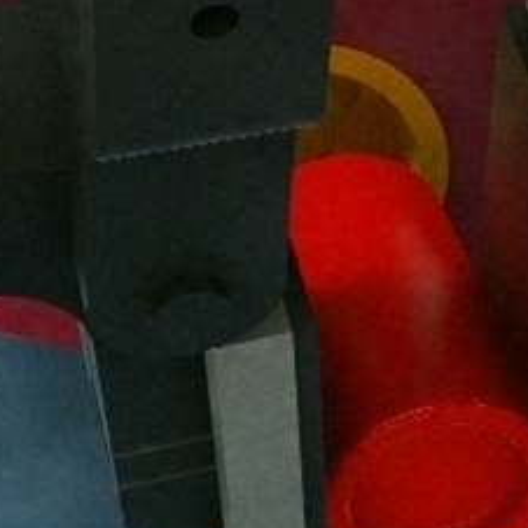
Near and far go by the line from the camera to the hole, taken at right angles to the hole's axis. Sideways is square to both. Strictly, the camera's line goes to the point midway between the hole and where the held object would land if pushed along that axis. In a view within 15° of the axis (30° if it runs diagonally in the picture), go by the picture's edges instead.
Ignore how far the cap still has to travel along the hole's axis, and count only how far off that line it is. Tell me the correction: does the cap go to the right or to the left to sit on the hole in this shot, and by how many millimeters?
To the left, 2 millimeters
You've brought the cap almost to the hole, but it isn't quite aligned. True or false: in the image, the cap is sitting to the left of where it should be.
False
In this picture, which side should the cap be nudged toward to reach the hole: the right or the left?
It should be nudged toward the left.
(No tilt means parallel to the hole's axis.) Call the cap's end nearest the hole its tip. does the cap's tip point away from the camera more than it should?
no
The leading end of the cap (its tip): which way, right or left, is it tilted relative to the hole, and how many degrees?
Right, 2°
